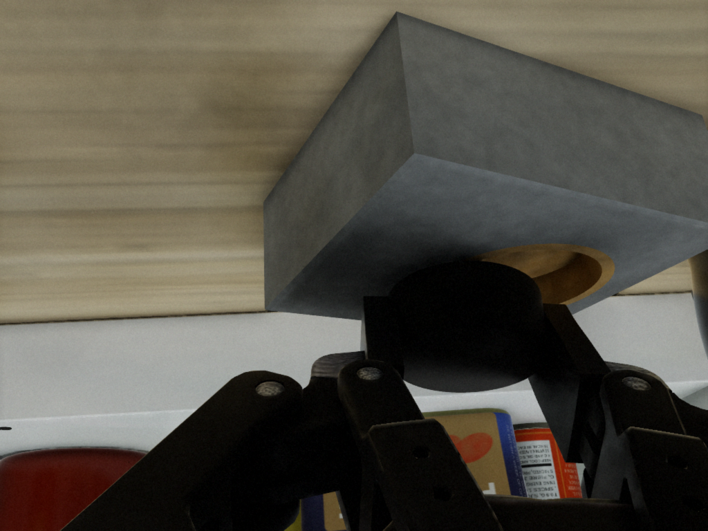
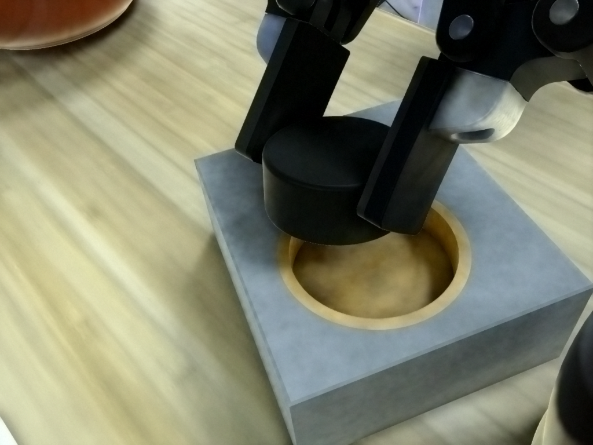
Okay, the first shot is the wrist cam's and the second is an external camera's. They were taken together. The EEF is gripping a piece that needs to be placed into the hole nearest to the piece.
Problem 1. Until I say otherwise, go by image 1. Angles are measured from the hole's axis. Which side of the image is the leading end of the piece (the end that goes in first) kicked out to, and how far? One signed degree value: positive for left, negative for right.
-3°
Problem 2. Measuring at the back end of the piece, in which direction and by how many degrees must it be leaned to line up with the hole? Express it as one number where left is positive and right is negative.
-3°
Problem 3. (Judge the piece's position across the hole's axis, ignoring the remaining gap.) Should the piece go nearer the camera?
No
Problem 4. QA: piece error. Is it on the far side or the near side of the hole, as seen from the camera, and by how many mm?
Near side, 7 mm
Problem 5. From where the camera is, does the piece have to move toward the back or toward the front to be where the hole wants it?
back
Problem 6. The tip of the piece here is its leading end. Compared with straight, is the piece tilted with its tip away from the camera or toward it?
It's tilted with its tip away from the camera.
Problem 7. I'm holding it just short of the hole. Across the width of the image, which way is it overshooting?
To the left.
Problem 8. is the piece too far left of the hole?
yes
